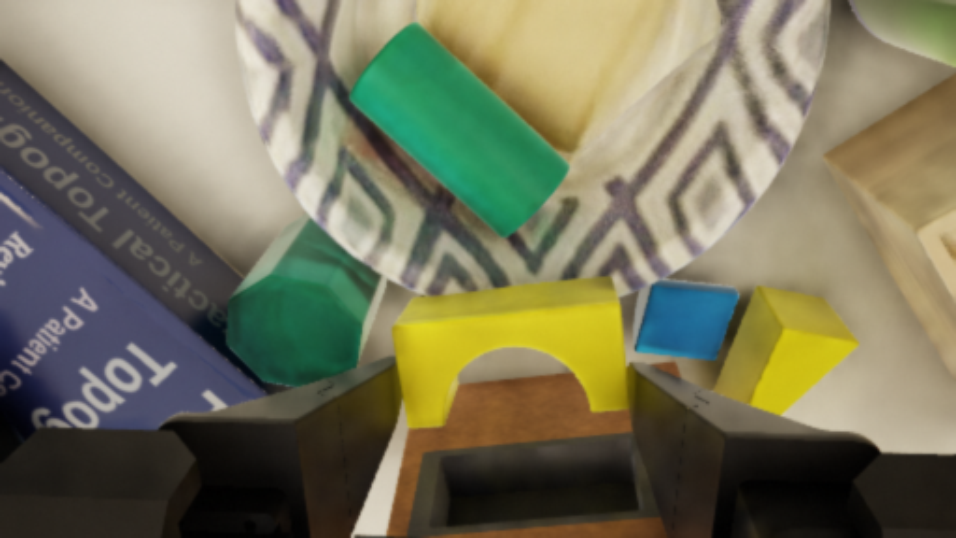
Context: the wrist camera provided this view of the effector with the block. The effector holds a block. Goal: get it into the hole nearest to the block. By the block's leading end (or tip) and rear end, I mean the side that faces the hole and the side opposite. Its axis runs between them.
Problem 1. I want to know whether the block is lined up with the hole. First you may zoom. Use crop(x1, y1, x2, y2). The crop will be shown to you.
crop(340, 188, 690, 538)
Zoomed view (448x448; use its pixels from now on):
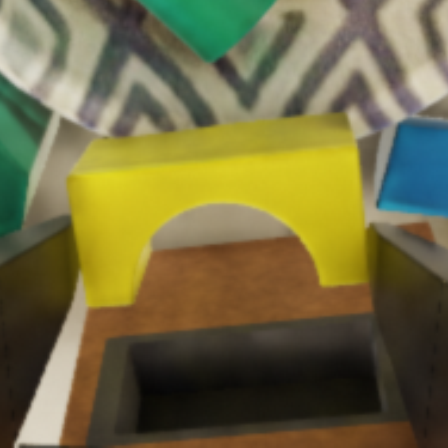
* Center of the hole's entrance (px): [248, 375]
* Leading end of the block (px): [229, 269]
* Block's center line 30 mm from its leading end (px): [212, 142]
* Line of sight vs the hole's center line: 48°
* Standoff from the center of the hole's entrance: 30 mm
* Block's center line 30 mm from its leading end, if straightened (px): [210, 153]
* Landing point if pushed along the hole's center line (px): [246, 373]
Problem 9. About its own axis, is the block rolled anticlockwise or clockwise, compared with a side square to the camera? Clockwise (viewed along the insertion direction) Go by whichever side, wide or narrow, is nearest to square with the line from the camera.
Clockwise
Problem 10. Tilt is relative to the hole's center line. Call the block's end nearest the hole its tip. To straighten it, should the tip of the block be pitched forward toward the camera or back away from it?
The tip should be pitched back away from the camera.
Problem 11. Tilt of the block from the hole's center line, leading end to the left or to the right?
Left
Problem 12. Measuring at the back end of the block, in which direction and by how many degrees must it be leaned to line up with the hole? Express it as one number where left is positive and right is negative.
+2°
